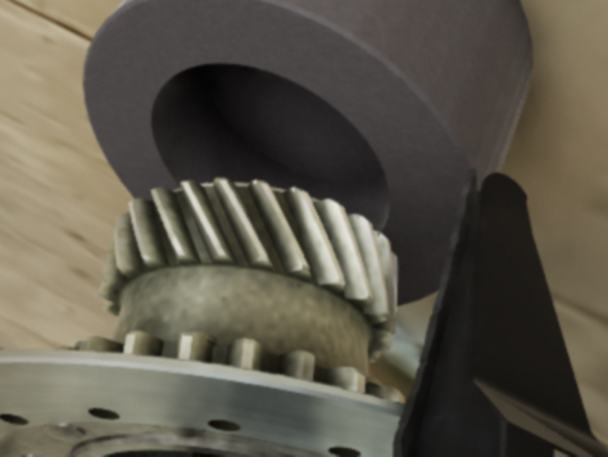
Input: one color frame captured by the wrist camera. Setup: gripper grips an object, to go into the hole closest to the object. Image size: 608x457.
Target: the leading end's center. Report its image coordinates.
[256, 242]

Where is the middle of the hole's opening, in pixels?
[265, 166]

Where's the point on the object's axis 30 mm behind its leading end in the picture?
[229, 426]

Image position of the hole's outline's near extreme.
[307, 89]

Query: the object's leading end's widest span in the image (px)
275 px

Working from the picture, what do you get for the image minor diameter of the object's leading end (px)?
127 px

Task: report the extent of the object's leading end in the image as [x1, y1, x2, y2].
[120, 169, 394, 302]

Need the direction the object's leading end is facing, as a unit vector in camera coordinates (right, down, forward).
[0.14, -0.76, 0.63]

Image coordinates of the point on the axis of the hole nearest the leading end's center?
[220, 241]

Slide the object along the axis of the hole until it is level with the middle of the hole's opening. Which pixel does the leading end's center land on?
[299, 165]

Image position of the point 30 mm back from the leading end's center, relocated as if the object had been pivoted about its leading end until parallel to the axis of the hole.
[170, 395]

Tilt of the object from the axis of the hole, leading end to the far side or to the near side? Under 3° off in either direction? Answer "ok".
near side

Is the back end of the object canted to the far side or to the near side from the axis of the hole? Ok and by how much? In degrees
far side, 5°

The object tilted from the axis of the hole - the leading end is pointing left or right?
left

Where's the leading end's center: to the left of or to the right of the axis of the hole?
right

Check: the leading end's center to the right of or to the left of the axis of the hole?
right

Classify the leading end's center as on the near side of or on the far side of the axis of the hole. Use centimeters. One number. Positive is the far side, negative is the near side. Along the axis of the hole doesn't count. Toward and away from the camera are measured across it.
-0.55
